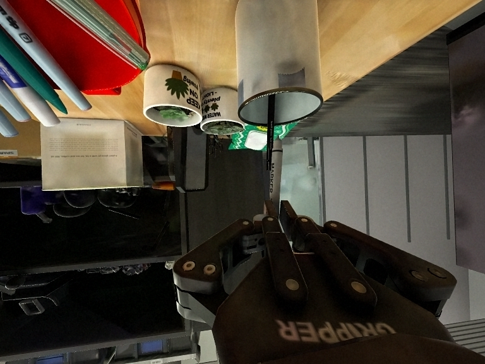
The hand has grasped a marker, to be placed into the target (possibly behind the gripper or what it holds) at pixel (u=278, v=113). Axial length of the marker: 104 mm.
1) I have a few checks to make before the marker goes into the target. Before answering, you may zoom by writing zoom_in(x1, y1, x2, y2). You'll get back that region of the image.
zoom_in(210, 30, 370, 190)
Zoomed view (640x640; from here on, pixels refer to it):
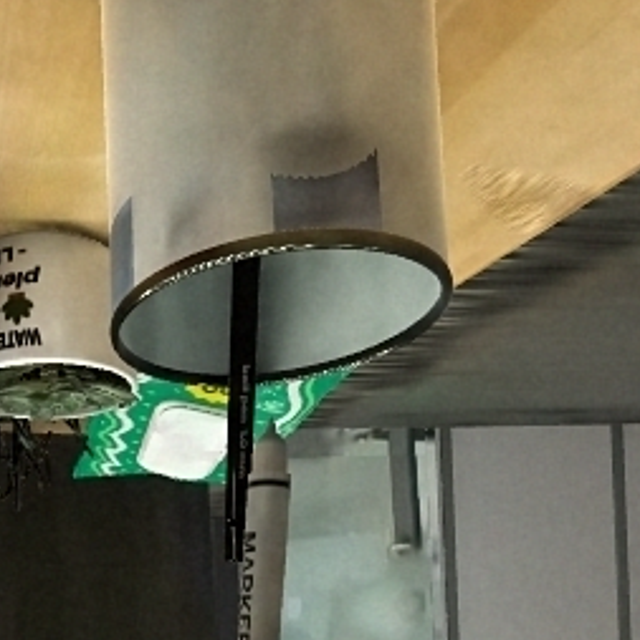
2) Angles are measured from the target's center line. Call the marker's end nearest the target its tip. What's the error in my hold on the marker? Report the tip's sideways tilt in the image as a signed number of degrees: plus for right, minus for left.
5°
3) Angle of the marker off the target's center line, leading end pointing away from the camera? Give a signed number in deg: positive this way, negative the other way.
2
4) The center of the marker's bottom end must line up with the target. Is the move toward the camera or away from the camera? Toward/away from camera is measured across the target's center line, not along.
Toward
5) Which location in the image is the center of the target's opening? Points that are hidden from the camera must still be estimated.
[272, 332]
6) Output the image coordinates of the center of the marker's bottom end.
[271, 417]
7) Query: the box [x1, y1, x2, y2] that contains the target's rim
[121, 248, 441, 385]
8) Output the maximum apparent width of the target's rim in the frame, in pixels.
323 px
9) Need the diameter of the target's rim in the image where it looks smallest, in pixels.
129 px
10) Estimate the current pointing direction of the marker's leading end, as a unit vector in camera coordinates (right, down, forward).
[0.05, -1.00, 0.02]
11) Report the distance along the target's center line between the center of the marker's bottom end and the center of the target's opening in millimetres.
14.5 mm
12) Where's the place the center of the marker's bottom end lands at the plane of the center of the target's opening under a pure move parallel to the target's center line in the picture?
[268, 360]
